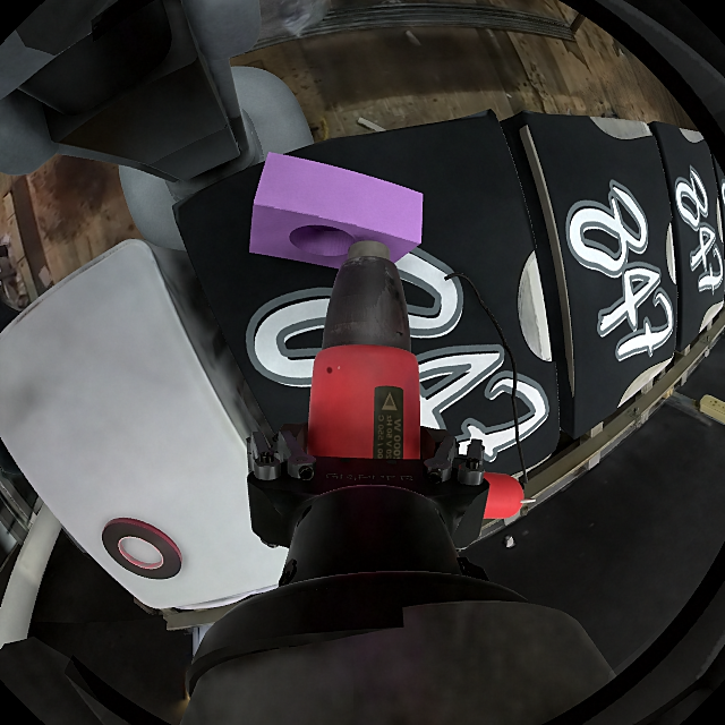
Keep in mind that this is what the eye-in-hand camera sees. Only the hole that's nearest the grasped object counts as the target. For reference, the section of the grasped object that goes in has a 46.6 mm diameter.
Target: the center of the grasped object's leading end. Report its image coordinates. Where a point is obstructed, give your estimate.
(369, 250)

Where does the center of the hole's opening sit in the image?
(322, 241)

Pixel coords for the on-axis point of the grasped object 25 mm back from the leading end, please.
(368, 280)

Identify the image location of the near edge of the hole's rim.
(322, 225)

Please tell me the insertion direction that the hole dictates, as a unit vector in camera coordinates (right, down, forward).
[0.10, -0.99, 0.11]

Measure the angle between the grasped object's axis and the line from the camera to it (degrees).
60

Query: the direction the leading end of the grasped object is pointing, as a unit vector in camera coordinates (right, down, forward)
[0.03, -0.98, 0.19]

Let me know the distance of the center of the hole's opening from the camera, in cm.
26.2 cm

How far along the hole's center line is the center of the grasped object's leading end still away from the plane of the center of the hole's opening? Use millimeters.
5.5 mm

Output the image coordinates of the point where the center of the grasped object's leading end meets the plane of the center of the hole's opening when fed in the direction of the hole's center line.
(369, 244)

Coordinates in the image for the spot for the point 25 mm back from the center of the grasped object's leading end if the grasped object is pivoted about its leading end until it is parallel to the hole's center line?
(365, 281)

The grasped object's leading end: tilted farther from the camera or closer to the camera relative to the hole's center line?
Farther

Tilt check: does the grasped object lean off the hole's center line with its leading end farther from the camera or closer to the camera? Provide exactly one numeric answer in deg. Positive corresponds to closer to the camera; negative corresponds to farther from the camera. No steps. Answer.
-5

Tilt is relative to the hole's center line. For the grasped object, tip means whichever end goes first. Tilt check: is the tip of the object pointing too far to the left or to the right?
left

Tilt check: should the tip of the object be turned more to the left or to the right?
right

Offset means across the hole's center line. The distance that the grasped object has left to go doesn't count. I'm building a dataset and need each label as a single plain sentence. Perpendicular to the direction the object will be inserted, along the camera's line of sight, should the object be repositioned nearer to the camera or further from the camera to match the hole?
It should be repositioned further from the camera.

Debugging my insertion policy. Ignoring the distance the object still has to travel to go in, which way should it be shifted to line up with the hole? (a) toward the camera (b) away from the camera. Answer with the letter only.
b

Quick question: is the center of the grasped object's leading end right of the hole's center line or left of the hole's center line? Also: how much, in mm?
36.0 mm right

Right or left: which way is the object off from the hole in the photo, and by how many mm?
Right, 36.0 mm

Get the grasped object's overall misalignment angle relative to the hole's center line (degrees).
6
